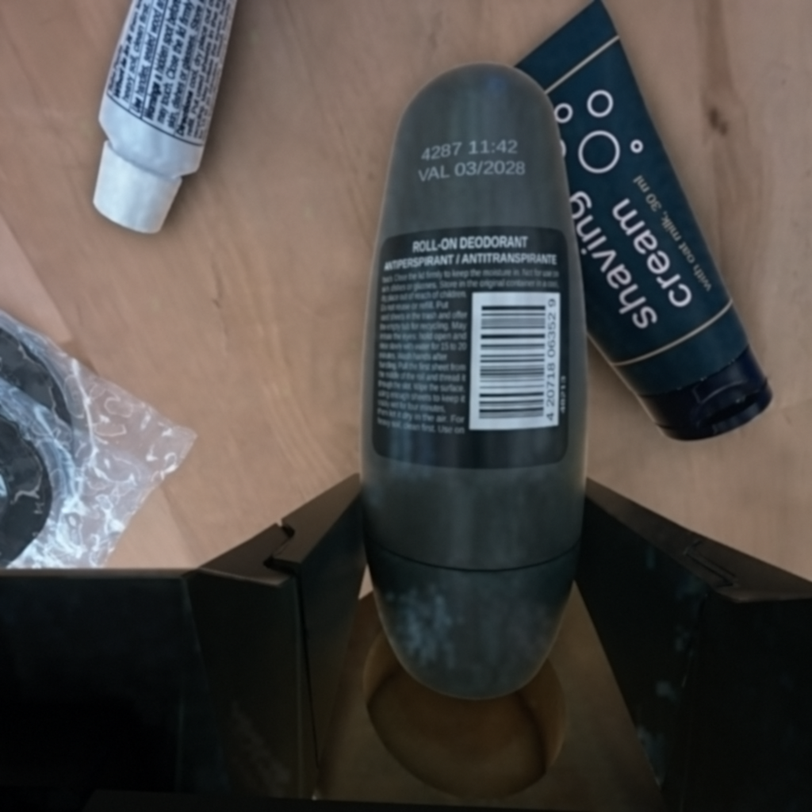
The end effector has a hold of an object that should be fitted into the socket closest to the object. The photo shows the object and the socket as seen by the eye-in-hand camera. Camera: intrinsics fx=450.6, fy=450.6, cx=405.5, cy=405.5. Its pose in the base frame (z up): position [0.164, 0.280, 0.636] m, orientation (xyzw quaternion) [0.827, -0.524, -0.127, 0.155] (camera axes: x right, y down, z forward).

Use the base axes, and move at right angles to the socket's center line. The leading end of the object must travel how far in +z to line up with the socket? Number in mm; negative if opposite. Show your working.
Move right ≈ 0.6 mm, along [0.33, -0.91, 0.24]
Move away from the camera ≈ -3.3 mm, along [0.08, -0.22, -0.97]
z: 0.6 × 0.24 + -3.3 × -0.97 = 3.3 mm
Answer: 3.3
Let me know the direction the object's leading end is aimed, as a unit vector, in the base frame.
[-0.87, -0.43, 0.23]
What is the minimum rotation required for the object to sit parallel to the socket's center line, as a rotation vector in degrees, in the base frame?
[5, -13, -6]
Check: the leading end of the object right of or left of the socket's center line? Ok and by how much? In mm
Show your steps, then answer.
Leading end at x=466, y=646, socket at x=463, y=680
Gap along the axis ≈ 6.3 mm
Pushed straight in, it lands at x=462, y=666
Its miss has a component of 2.9 px left
Scale that way ≈ 4.67 px/mm
Offset = 2.9 / 4.67 = 0.6 mm
Answer: 0.6 mm left
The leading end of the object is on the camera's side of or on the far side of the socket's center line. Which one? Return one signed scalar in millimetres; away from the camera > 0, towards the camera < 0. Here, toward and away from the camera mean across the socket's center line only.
3.3
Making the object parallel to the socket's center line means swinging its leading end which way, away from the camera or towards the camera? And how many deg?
12 deg away
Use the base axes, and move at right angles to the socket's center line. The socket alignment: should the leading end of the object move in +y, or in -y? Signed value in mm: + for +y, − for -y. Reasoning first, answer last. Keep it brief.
Move right ≈ 0.6 mm, along [0.33, -0.91, 0.24]
Move away from the camera ≈ -3.3 mm, along [0.08, -0.22, -0.97]
y: 0.6 × -0.91 + -3.3 × -0.22 = 0.2 mm
Answer: 0.2
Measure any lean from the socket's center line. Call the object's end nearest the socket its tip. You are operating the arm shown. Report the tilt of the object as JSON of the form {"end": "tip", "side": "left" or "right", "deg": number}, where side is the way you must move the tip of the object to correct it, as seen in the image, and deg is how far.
{"end": "tip", "side": "left", "deg": 9}
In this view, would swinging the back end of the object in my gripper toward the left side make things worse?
Yes
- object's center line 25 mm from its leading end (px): x=468, y=539
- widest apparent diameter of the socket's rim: 217 px
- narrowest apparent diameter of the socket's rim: 181 px
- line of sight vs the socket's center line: 37 deg
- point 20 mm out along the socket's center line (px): x=476, y=613
